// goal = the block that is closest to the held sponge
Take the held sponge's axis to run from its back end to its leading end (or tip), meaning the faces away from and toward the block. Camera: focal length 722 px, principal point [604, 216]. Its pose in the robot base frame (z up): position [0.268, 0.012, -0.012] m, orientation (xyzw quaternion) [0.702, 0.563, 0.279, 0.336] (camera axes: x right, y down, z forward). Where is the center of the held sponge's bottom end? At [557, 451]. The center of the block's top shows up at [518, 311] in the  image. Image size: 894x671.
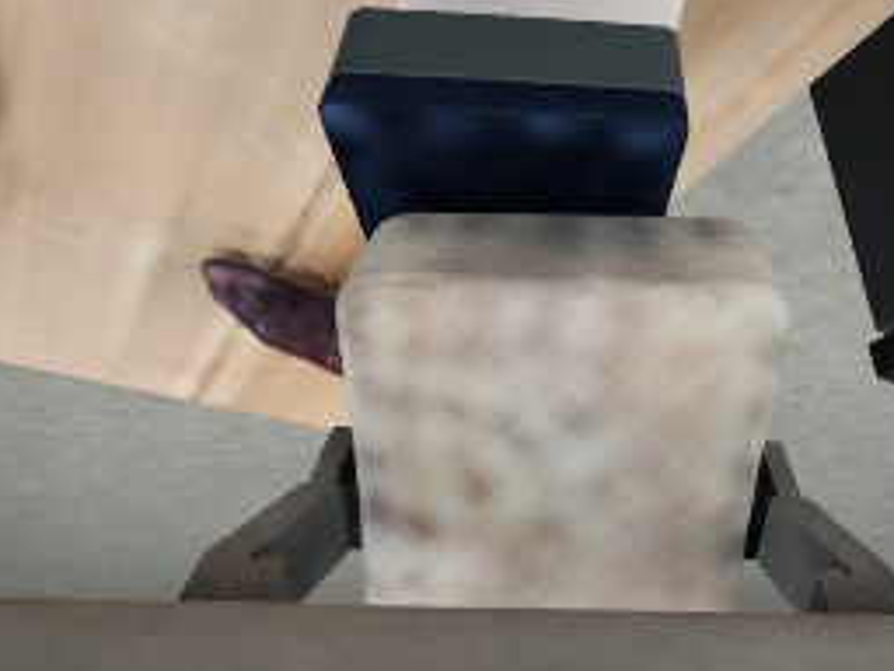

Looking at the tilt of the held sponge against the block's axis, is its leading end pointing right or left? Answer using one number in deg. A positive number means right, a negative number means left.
1

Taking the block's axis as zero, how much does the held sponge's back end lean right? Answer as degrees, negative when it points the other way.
-1

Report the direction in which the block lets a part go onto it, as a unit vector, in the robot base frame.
[0.00, 0.00, -1.00]

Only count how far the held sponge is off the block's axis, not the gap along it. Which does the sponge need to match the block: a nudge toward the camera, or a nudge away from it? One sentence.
It needs a nudge toward the camera.

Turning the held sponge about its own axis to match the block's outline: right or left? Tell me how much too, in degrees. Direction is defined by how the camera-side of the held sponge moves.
0 degrees

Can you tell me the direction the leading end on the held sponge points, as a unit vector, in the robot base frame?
[0.43, -0.12, -0.89]

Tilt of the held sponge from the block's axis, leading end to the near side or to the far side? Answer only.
far side

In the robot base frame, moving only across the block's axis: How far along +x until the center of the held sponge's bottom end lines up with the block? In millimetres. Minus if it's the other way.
-12.4

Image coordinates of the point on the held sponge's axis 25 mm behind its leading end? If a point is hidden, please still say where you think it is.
[554, 547]

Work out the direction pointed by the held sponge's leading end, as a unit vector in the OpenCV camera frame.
[-0.04, -0.43, 0.90]

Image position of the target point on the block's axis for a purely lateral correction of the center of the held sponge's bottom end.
[510, 433]

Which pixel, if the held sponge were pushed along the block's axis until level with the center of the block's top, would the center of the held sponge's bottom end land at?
[560, 333]

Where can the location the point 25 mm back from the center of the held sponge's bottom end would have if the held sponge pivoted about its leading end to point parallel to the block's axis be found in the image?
[554, 576]
